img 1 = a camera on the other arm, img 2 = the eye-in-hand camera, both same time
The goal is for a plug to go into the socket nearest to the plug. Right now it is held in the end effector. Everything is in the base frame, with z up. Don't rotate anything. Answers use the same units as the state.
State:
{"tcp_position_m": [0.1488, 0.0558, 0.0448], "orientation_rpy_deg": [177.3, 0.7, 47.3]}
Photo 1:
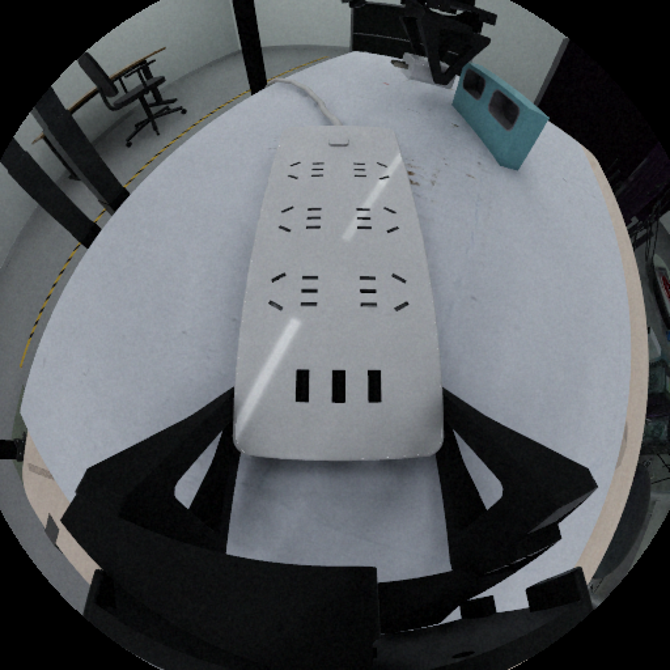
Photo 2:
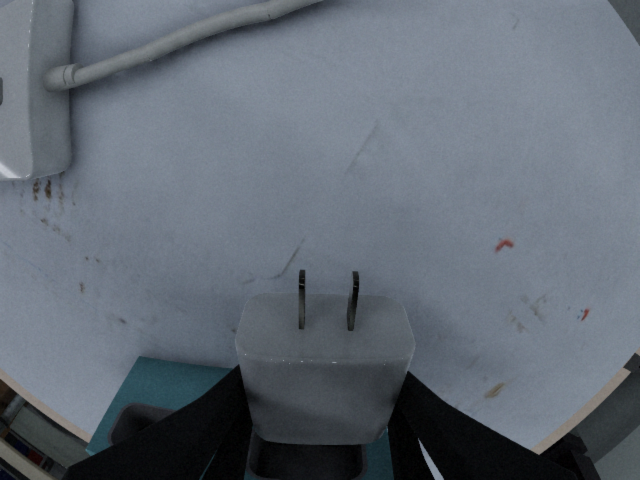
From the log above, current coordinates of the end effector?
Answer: [0.1488, 0.0558, 0.0448]
